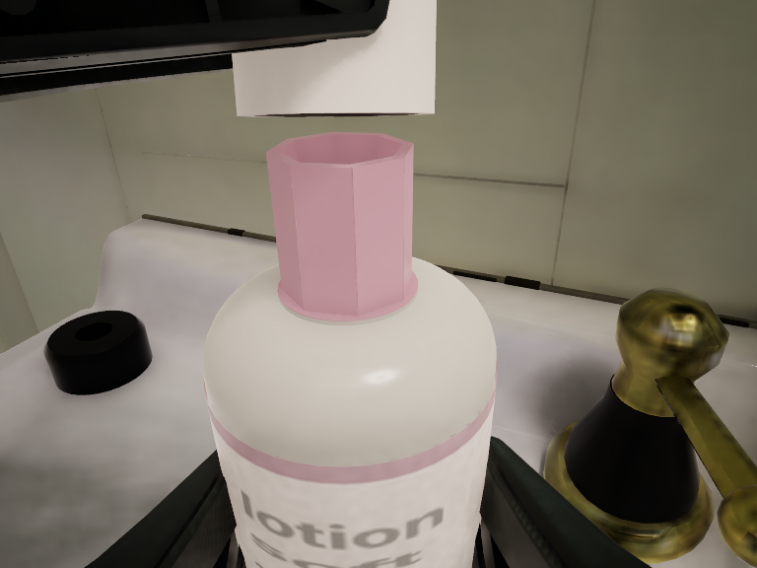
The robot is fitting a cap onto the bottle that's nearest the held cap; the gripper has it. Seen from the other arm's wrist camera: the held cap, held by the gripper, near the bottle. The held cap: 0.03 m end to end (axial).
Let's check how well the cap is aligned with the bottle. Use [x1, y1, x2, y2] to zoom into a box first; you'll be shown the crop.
[150, 0, 500, 350]
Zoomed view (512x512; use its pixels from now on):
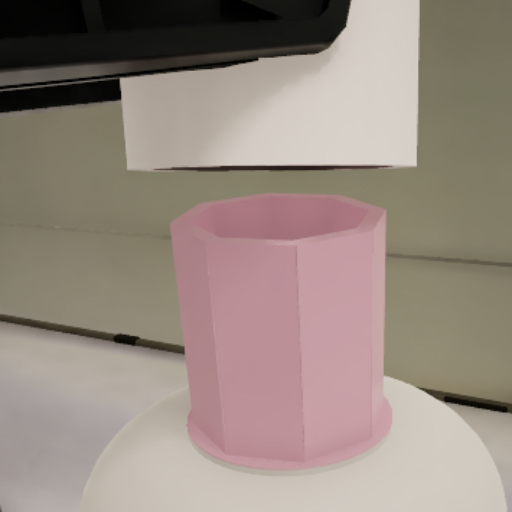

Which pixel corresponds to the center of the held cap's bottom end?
(273, 168)

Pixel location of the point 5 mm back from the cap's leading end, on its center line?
(271, 103)

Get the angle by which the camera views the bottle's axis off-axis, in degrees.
76.5

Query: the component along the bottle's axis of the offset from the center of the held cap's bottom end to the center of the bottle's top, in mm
4

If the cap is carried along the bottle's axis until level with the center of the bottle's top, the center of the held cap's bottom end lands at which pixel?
(276, 216)

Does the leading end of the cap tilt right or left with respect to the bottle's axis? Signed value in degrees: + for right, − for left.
-1.4

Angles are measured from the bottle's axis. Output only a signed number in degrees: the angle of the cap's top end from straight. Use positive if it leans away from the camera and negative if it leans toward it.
11.4
